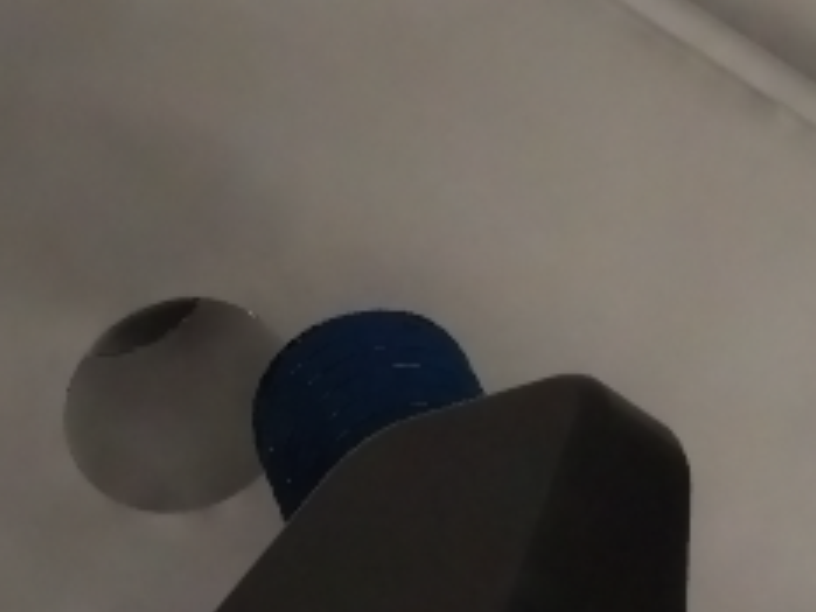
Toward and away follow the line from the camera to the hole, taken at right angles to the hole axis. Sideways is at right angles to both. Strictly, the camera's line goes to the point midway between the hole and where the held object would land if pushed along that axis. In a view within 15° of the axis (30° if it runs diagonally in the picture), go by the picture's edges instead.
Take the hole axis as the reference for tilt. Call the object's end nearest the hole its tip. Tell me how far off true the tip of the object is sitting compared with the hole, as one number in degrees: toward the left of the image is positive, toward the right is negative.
-3°
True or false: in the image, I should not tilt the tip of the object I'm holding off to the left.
False
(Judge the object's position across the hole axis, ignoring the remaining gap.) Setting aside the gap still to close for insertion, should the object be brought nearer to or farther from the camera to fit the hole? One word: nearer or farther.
farther
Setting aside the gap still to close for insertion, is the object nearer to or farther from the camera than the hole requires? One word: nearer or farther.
nearer
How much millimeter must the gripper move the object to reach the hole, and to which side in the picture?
6 mm to the left
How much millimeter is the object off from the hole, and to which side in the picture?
6 mm to the right
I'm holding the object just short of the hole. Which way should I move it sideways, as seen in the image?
Left.
